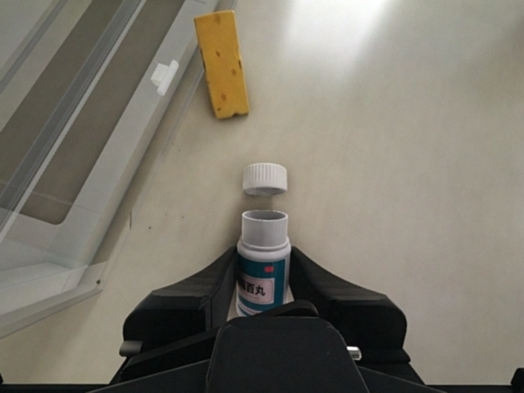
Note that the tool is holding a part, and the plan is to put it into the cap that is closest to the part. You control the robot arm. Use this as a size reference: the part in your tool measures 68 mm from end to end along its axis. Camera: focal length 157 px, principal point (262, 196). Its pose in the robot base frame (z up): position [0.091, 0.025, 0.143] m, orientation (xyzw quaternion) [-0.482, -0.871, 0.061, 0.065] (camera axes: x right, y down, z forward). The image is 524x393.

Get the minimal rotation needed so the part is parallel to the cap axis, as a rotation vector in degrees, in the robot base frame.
[8, -14, 0]
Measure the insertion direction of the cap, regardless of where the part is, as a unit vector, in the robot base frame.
[-0.86, -0.51, 0.00]
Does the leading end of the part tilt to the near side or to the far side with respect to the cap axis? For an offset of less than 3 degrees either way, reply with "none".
near side
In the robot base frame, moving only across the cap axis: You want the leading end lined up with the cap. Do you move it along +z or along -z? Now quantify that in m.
Hard to tell from this view: probably between 0.0320 m -z and 0.0160 m -z. I'd look again from closer, or from another side.
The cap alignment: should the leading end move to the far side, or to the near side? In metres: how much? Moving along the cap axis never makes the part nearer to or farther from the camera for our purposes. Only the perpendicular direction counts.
Unclear from this view: somewhere between 0.0130 m to the far side and 0.0300 m to the far side. A closer look or another angle would help.
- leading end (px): (265, 214)
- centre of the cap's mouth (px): (264, 191)
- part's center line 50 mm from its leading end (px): (262, 283)
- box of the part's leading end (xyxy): [242, 210, 287, 220]
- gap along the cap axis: 0.0196 m
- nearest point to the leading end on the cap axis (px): (264, 216)
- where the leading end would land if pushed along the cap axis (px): (265, 186)
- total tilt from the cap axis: 16.5 degrees
